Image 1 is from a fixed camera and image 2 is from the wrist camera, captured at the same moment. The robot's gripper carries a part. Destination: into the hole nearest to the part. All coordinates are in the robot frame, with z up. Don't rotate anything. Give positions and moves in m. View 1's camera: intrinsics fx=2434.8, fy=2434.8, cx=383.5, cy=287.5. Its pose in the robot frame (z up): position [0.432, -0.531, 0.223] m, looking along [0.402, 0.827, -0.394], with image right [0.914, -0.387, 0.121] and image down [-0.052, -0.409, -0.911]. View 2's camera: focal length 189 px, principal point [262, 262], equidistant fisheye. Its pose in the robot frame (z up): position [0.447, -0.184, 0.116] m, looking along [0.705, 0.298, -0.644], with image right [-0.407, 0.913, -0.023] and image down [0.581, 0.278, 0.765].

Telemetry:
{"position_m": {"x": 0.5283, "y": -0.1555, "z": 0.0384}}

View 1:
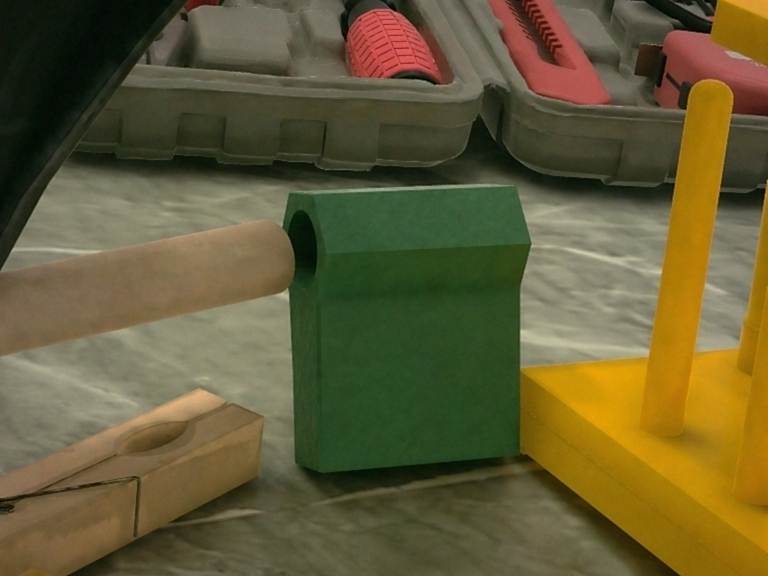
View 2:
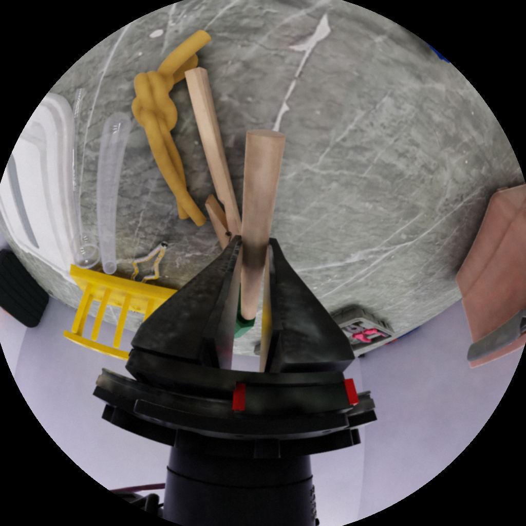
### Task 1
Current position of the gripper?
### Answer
{"x": 0.5283, "y": -0.1555, "z": 0.0384}

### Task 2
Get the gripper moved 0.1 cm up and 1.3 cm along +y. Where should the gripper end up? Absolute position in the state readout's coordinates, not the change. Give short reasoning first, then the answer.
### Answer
Now at {"x": 0.5283, "y": -0.1555, "z": 0.0384}
Move by {"x": 0.0000, "y": 0.0130, "z": 0.0010}
x: 0.5283 + 0.0000 = 0.5283
y: -0.1555 + 0.0130 = -0.1425
z: 0.0384 + 0.0010 = 0.0394
Answer: {"x": 0.5283, "y": -0.1425, "z": 0.0394}
